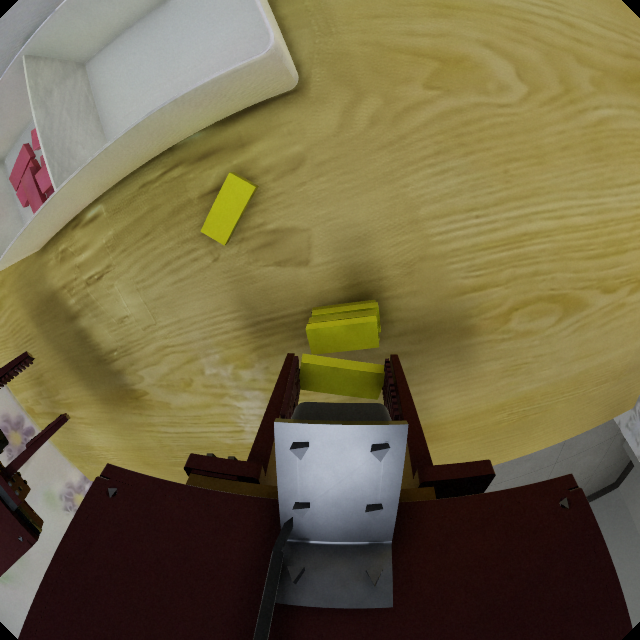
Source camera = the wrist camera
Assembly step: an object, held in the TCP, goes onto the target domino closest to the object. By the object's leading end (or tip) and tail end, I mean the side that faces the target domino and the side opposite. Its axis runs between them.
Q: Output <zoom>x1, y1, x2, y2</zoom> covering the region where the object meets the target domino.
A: <zoom>240, 310, 390, 460</zoom>
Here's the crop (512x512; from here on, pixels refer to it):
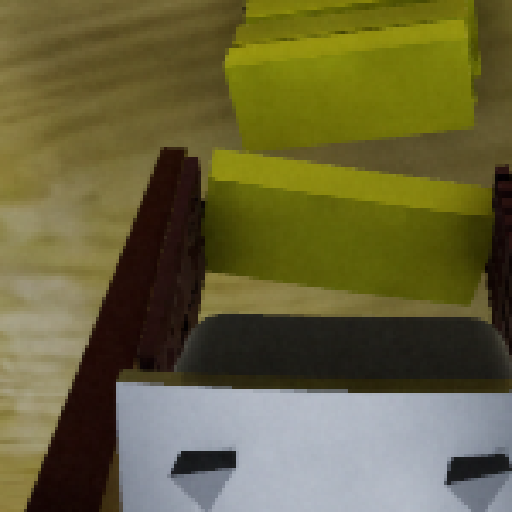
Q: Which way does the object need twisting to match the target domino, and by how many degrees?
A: Counterclockwise, 18°
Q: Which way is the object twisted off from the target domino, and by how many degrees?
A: Clockwise, 18°
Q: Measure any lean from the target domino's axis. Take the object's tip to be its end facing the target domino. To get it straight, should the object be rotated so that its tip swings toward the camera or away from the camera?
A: Away from the camera
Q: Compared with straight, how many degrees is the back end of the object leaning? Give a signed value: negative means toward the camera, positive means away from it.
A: +2°
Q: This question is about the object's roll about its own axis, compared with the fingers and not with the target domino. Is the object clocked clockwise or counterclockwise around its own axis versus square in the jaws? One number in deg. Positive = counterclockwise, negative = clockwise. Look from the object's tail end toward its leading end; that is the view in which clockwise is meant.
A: -9
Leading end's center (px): (347, 215)
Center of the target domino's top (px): (351, 98)
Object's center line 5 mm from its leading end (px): (346, 236)
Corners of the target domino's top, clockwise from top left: (221, 66), (467, 36), (476, 129), (243, 155)
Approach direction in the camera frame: [0.08, -0.50, 0.87]
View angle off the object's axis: 42°
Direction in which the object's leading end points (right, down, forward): [0.07, -0.53, 0.85]
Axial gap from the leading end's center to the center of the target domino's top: 33.7 mm
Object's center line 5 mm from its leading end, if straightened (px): (346, 235)
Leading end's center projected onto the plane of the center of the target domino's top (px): (350, 100)
